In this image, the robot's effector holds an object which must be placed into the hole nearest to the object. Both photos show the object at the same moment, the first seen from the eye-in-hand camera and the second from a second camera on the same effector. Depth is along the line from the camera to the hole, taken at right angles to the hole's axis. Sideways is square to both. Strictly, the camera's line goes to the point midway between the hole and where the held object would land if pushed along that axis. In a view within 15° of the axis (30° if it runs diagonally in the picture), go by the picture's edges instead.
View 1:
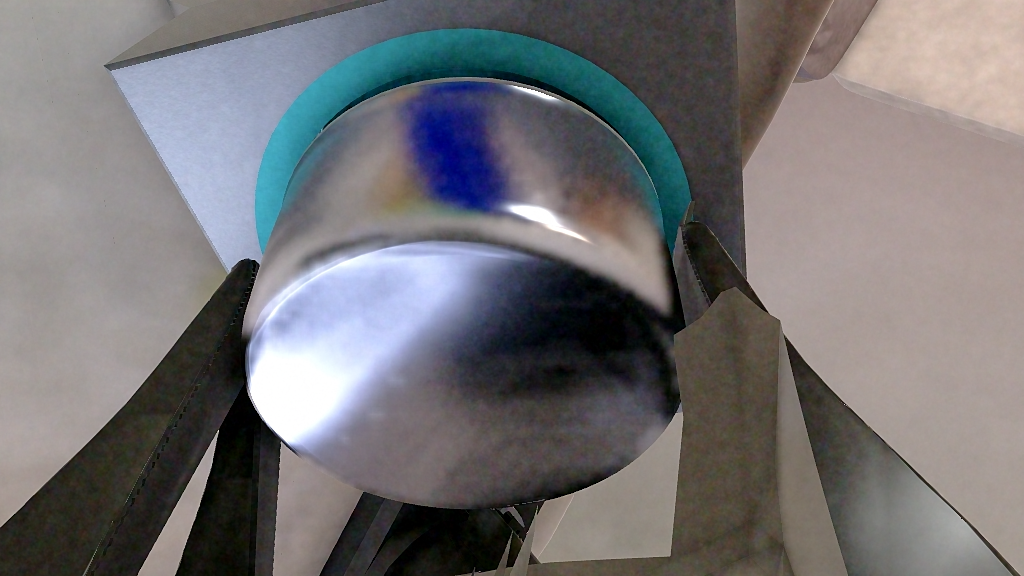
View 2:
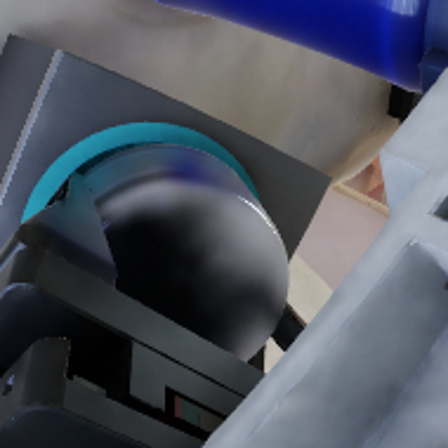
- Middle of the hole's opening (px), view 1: (474, 250)
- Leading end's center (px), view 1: (474, 247)
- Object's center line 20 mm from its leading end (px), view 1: (470, 322)
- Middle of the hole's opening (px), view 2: (146, 248)
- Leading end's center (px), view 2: (157, 245)
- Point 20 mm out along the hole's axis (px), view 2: (157, 270)
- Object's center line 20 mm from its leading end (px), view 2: (168, 273)
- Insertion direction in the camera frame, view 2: [-0.10, -0.39, 0.92]
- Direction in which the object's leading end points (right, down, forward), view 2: [-0.07, -0.48, 0.87]
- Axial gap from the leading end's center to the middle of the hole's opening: 5.0 mm
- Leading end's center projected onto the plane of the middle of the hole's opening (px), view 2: (154, 240)
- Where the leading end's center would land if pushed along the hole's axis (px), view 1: (475, 233)

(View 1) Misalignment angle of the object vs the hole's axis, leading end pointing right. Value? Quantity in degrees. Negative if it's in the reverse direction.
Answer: -3

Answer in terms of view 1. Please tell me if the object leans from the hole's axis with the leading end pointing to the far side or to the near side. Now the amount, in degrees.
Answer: 5° to the near side

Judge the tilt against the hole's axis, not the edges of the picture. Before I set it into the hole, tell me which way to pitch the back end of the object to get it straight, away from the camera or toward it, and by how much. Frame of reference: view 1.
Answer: Toward the camera by 5°

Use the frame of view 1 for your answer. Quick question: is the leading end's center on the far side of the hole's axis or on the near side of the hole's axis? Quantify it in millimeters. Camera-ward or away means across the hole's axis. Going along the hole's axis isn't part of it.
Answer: 4.0 mm to the near side

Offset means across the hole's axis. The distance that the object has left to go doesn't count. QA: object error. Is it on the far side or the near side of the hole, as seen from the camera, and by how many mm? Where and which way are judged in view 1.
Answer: Near side, 4.0 mm
